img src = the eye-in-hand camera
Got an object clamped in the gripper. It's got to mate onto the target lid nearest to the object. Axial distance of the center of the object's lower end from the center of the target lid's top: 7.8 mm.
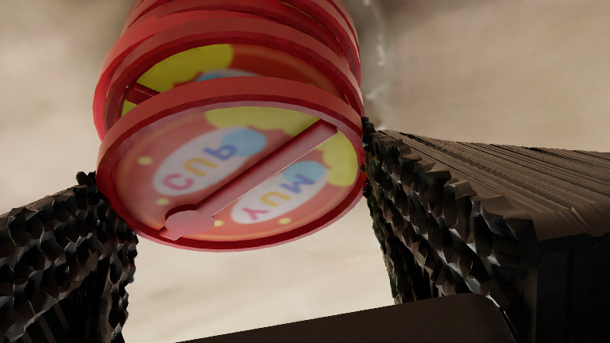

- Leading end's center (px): (238, 169)
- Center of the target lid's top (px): (237, 138)
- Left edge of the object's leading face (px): (98, 177)
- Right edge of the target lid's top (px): (365, 141)
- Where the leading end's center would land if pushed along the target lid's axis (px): (239, 138)
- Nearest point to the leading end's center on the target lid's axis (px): (236, 169)
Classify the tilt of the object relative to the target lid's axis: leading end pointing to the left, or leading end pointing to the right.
Left
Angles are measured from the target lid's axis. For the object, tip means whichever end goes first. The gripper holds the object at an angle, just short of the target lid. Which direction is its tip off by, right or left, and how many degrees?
Left, 5 degrees
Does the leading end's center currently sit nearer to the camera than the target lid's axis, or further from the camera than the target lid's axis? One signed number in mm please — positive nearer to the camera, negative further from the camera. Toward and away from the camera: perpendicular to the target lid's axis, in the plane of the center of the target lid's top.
0.0
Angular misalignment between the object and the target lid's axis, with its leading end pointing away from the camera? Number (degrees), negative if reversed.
-6
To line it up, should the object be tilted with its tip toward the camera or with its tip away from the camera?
Tilt it 6° with its tip away from the camera.
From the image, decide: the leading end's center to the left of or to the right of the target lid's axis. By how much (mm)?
Right, 0.4 mm
